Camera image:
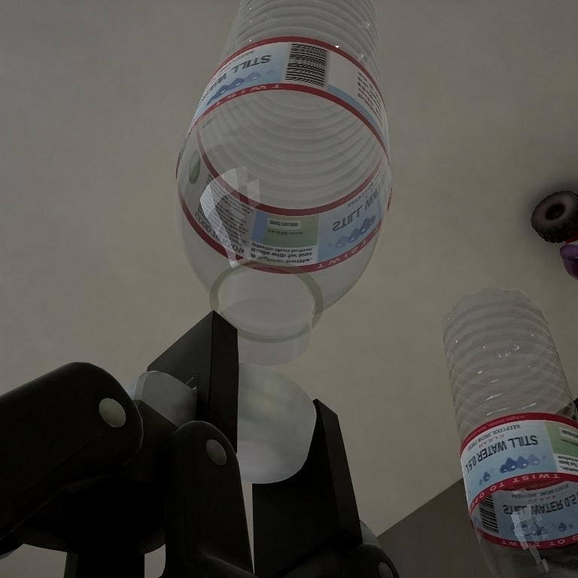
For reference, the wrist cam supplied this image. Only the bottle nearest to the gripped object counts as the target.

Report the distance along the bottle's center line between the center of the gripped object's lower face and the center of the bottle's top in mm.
17.0 mm
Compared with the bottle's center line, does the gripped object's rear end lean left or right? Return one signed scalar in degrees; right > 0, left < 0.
-7.3
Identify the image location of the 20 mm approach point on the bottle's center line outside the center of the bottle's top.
(253,403)
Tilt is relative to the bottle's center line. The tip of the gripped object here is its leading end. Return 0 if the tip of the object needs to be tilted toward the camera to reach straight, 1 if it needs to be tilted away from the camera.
1
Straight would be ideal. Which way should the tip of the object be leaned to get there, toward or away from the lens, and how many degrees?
Away from the lens, 2.4°
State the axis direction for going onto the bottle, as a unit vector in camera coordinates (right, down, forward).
[0.06, -0.67, 0.74]
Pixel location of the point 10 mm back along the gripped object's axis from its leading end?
(240,443)
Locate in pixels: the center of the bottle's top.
(262,334)
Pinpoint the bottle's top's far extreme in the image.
(258,366)
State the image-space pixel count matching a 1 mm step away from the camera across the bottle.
3.0
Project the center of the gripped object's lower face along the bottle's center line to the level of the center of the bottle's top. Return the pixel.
(259,346)
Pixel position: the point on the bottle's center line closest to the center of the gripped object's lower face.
(254,392)
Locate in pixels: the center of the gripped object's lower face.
(251,404)
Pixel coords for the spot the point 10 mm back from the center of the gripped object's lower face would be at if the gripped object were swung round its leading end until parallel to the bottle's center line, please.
(246,443)
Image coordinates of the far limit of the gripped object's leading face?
(247,439)
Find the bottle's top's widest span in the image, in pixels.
97
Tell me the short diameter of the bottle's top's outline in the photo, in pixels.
67
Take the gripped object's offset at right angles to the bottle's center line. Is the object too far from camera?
Yes
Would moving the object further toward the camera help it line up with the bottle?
Yes
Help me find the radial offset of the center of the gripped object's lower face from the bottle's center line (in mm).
4.2
